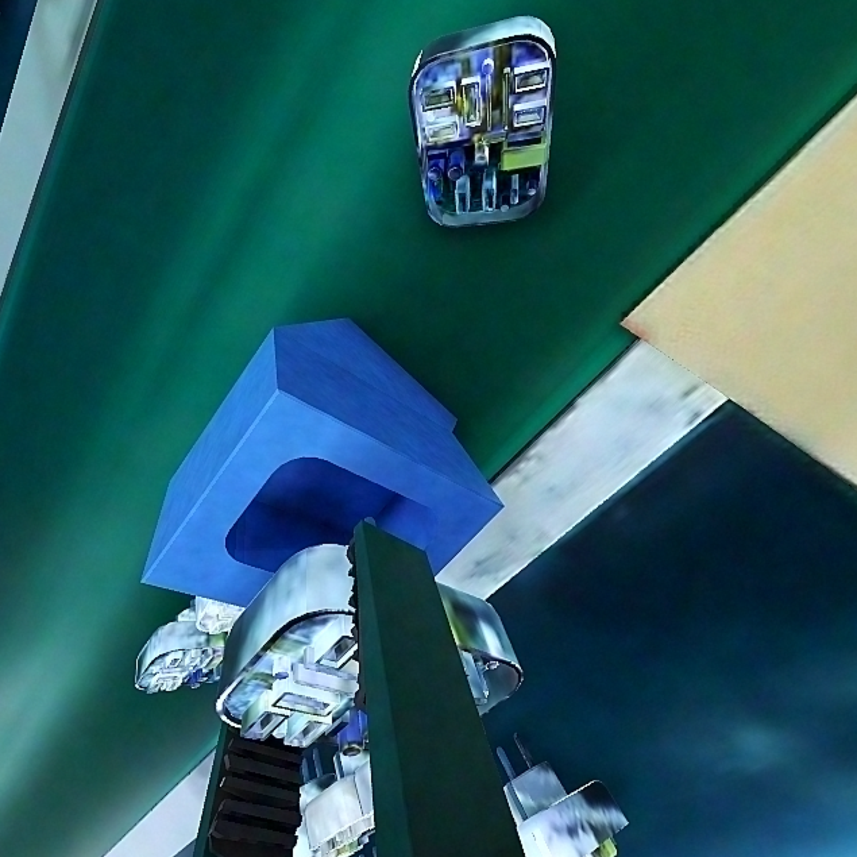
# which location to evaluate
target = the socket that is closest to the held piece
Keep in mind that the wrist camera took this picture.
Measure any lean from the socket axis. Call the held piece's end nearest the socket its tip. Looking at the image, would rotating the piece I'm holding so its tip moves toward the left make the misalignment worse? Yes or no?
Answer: No
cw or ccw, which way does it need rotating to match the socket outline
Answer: cw
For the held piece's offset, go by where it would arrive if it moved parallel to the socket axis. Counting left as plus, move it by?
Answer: 6.6 mm
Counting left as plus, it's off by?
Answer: -6.6 mm
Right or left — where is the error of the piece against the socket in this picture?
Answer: Right
